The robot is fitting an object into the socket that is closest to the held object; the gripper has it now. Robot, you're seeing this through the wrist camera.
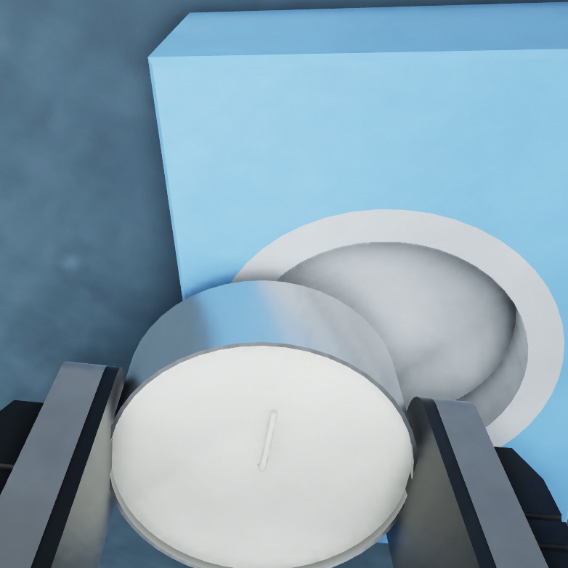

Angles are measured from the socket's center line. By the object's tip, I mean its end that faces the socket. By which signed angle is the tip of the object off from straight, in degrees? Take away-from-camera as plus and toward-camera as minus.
+7°
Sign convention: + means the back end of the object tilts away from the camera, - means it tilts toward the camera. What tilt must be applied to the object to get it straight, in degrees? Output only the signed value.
+7
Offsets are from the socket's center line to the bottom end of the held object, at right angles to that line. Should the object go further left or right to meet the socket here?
right
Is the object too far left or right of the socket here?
left
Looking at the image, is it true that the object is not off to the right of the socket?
Yes
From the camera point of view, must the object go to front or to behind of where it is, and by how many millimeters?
To front, 4.0 mm
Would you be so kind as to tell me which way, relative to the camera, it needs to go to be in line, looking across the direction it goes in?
Toward the camera
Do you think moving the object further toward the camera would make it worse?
No
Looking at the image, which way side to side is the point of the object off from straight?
Left
